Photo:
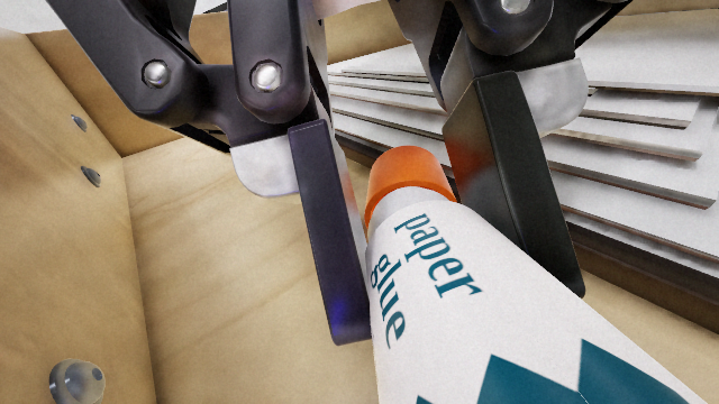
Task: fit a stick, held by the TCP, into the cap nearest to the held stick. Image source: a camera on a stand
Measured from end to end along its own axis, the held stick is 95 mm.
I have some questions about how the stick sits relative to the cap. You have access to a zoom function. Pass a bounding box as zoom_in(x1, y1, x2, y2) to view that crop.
zoom_in(230, 4, 630, 404)
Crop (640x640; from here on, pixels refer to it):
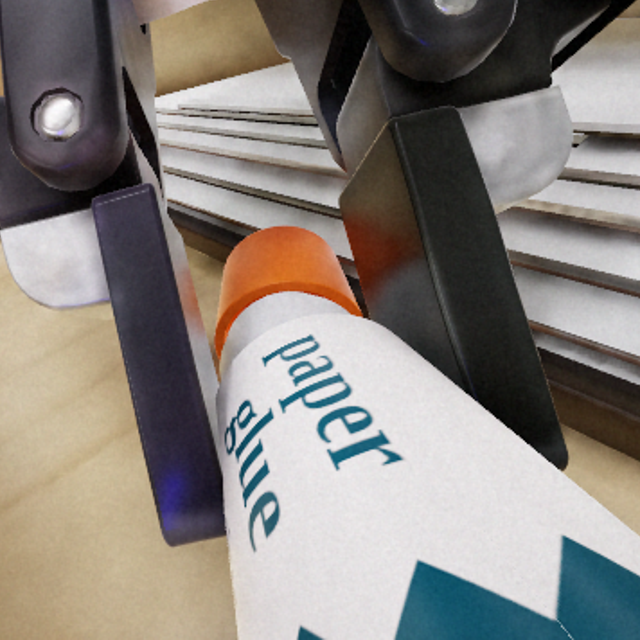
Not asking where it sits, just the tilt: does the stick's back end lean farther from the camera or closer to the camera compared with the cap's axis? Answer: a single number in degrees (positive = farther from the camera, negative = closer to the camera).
-14
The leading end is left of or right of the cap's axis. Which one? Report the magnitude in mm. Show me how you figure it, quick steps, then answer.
Leading end at [285, 349], cap at [288, 344]
Gap along the axis ≈ 5.3 mm
Pushed straight in, it lands at [283, 330]
Its miss has a component of 3.6 px left
Scale that way ≈ 5.57 px/mm
Offset = 3.6 / 5.57 = 0.6 mm
Answer: left, 0.6 mm
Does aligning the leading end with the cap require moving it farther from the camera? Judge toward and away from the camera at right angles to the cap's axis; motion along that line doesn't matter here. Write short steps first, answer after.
Leading end at [285, 349], cap at [288, 344]
Gap along the axis ≈ 5.3 mm
Pushed straight in, it lands at [283, 330]
Its miss has a component of 14.9 px closer to the camera
Scale that way ≈ 4.16 px/mm
Offset = 14.9 / 4.16 = 3.6 mm
Answer: yes
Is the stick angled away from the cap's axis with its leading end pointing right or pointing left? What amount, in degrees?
left, 10°
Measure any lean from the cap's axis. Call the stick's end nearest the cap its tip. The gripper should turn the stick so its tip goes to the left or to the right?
So the tip goes to the right.
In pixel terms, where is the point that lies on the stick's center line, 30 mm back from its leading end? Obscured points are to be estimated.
[357, 485]
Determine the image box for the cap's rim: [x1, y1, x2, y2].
[223, 290, 356, 388]
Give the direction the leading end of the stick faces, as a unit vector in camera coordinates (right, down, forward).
[-0.05, -0.37, 0.93]
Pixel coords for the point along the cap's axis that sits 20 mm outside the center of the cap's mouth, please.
[300, 435]
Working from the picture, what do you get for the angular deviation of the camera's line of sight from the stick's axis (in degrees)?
30°
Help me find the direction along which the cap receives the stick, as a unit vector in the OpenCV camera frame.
[0.08, -0.61, 0.79]
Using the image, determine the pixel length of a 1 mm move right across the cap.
5.5
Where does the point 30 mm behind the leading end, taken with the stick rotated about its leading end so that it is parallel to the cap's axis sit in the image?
[307, 535]
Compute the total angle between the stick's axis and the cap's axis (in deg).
18°
